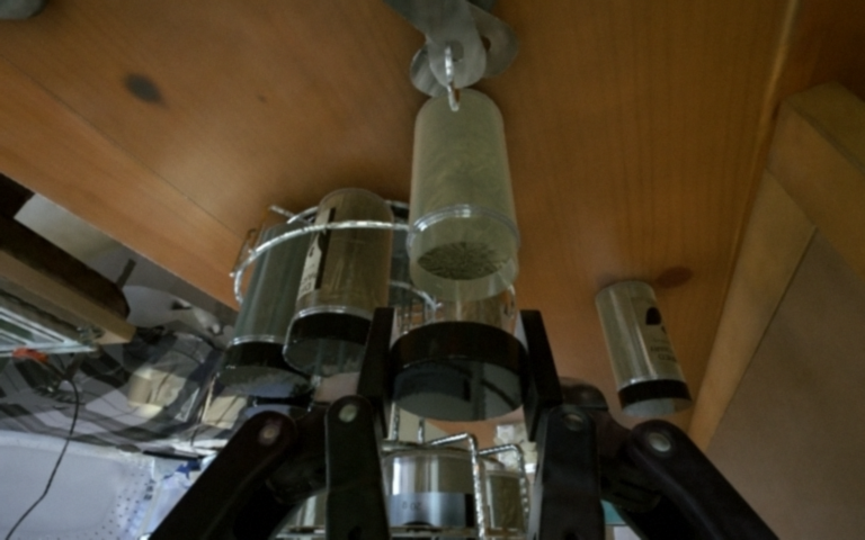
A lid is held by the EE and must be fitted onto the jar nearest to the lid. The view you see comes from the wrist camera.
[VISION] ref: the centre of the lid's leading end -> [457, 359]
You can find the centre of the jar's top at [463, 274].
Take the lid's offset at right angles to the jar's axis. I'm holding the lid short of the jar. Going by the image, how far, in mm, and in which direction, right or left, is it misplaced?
3.1 mm, left
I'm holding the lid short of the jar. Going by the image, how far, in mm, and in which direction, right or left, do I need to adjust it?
3.1 mm, right
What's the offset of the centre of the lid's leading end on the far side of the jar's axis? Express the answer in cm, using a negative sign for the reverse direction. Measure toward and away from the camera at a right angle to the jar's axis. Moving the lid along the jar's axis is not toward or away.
+0.25
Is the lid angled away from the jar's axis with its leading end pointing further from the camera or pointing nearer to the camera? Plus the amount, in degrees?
Further, 6.9°
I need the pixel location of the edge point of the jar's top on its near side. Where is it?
[463, 239]
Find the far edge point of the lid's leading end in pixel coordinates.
[458, 390]
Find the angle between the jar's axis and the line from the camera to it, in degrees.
55.4°
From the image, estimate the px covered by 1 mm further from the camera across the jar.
1.5
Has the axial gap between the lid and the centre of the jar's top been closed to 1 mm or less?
No
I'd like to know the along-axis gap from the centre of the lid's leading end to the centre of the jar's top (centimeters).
3.25 cm
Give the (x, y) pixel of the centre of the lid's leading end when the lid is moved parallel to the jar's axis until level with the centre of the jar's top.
[455, 278]
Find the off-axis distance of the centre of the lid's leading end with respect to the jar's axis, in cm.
0.40 cm
